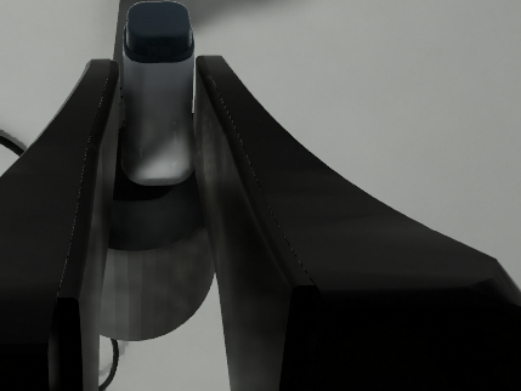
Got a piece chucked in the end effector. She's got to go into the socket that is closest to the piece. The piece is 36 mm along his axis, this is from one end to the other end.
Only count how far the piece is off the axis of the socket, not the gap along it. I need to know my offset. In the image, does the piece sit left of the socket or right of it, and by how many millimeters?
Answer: Right of it, 5.0 mm

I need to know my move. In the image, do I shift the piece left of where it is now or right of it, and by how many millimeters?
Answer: Left of it, 5.0 mm

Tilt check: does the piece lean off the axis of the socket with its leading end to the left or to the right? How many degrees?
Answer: right, 1°

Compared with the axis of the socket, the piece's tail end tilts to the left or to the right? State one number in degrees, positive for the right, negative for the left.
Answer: -1

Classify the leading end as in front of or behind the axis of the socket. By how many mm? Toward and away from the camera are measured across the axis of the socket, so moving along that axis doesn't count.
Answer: behind, 0.1 mm

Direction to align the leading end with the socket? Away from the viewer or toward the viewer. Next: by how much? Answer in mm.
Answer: toward, 0.1 mm

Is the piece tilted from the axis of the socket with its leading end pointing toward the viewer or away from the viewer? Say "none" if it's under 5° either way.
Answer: none

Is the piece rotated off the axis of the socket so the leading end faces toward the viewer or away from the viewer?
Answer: toward

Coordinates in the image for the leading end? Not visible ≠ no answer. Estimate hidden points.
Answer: (157, 154)

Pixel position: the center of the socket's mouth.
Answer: (134, 161)

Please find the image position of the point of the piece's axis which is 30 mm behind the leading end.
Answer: (158, 42)

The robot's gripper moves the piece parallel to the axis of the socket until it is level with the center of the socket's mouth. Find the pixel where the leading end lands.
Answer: (157, 161)

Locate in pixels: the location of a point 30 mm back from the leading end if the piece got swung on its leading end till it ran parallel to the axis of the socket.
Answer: (161, 46)
